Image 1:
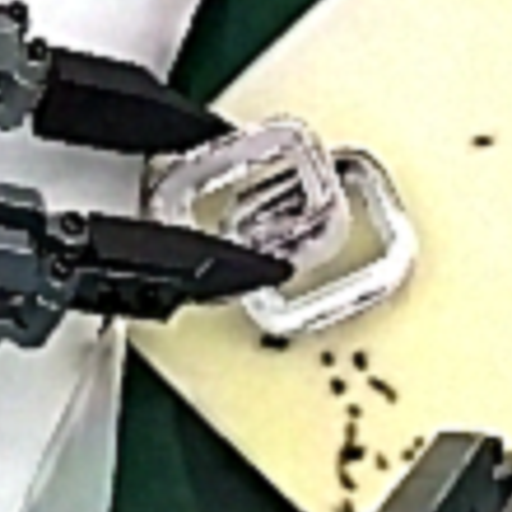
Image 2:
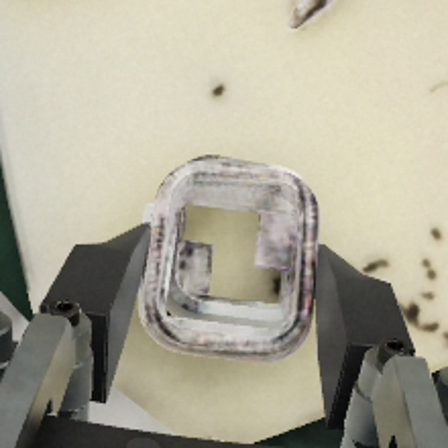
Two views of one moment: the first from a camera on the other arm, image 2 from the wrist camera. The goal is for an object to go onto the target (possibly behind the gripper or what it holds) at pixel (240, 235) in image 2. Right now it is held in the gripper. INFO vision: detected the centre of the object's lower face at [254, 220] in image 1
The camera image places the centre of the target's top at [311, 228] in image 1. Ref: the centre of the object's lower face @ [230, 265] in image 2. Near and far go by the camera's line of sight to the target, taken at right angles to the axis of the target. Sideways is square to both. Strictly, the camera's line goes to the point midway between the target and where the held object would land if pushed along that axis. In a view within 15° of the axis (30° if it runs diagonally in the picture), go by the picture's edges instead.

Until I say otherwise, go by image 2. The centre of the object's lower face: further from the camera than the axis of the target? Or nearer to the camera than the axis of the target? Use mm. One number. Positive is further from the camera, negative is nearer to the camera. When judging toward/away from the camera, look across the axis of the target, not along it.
-12.9

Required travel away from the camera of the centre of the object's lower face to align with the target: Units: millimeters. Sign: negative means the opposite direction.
12.9

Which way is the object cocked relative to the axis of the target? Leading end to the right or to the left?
right

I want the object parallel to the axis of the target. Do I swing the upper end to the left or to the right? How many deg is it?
right, 6 deg

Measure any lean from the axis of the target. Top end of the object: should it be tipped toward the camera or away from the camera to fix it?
away
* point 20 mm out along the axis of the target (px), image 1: [291, 193]
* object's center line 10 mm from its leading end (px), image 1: [240, 199]
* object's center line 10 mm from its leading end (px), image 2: [232, 254]
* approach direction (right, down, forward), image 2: [-0.21, 0.48, 0.85]
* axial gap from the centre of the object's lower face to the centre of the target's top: 10.0 mm
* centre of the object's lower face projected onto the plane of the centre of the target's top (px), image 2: [223, 275]
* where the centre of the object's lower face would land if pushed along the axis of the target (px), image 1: [265, 236]
